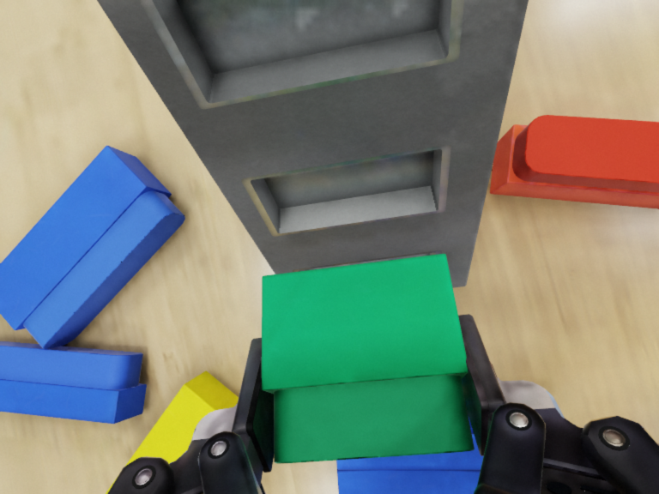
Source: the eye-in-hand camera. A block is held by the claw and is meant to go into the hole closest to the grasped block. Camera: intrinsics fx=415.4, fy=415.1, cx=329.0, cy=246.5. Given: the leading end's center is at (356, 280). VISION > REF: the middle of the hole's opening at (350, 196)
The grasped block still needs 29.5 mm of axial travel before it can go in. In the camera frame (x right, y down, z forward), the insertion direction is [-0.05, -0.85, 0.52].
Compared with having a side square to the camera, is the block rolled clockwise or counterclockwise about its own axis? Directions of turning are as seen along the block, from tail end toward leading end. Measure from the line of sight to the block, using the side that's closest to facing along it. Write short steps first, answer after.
Across its leading end, its midline runs from (274, 290) to (442, 270)
Square to the camera, that would run from (272, 288) to (441, 272)
So it's rolled about 4° counterclockwise
So: counterclockwise
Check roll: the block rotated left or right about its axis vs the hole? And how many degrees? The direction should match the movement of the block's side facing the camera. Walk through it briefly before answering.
Across its leading end, its midline runs from (274, 290) to (442, 270)
Matched to the hole, that would run from (274, 290) to (442, 269)
So it's rolled about 1° right
So: right, 1°
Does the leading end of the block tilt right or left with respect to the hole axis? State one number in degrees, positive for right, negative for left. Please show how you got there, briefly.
Leading end at (356, 280)
50 mm back along its center line: (370, 427)
If it were straight, that would be at (369, 425)
The difference has a component of 0.9 px right
At about 3.2 px/mm, that's 0.9 / 3.2 = 0.3 mm
Its tail end leans asin(0.3 / 50) = 0° that way
So: 0
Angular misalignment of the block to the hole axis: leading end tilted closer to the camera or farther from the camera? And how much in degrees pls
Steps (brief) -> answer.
Leading end at (356, 280)
50 mm back along its center line: (370, 427)
If it were straight, that would be at (369, 425)
The difference has a component of 2.7 px farther from the camera
At about 0.48 px/mm, that's 2.7 / 0.48 = 5.6 mm
Its tail end leans asin(5.6 / 50) = 6° that way, so its leading end points closer to the camera
So: closer, 6°
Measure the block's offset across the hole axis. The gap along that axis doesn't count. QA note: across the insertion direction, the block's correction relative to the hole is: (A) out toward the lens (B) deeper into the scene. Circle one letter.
A
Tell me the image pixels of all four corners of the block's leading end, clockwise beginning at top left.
(261, 275), (446, 252), (439, 284), (284, 301)
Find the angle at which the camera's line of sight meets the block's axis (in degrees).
70°
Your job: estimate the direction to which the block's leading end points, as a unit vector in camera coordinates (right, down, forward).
[-0.06, -0.90, 0.42]
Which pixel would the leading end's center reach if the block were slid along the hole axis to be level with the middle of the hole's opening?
(350, 215)
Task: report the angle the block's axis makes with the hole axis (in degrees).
6°
